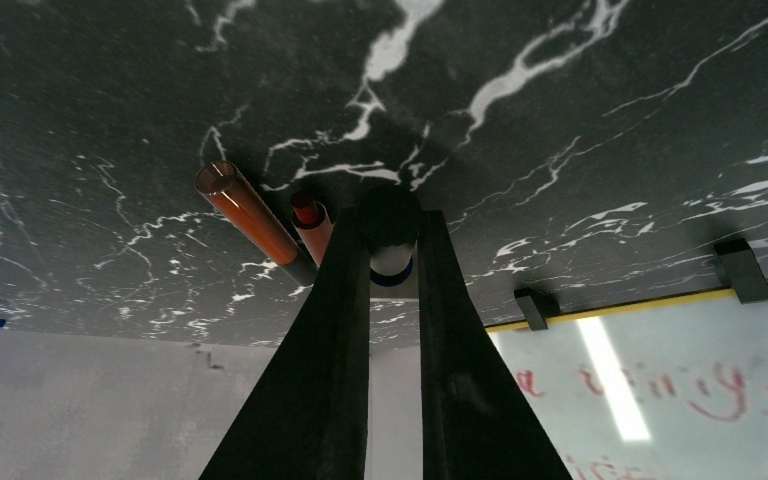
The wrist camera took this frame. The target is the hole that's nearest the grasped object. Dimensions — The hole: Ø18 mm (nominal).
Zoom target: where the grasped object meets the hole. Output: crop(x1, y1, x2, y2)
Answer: crop(300, 190, 420, 310)
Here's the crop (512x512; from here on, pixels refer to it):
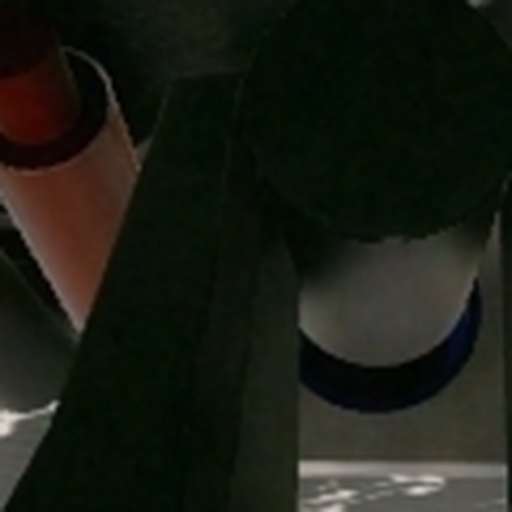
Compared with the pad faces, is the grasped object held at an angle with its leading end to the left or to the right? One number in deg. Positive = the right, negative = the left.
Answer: -2
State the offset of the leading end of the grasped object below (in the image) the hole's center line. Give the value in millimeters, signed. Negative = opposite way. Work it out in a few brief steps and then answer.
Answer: Leading end at (377, 276), hole at (375, 306)
Gap along the axis ≈ 15.9 mm
Pushed straight in, it lands at (374, 307)
Its miss has a component of 0.9 px toward the bottom of the picture
Scale that way ≈ 10.24 px/mm
Offset = 0.9 / 10.24 = 0.1 mm
Answer: 0.1
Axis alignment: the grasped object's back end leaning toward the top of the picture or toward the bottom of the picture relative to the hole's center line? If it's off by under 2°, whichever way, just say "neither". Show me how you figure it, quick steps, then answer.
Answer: Leading end at (377, 276)
30 mm back along its center line: (381, 158)
If it were straight, that would be at (385, 183)
The difference has a component of 24.6 px toward the top of the picture
At about 15.79 px/mm, that's 24.6 / 15.79 = 1.6 mm
Its back end leans asin(1.6 / 30) = 3° that way, so its leading end points toward the bottom of the picture
Answer: Up
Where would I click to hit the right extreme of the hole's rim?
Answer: (468, 306)
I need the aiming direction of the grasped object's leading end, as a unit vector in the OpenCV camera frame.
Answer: [0.01, 0.29, 0.96]
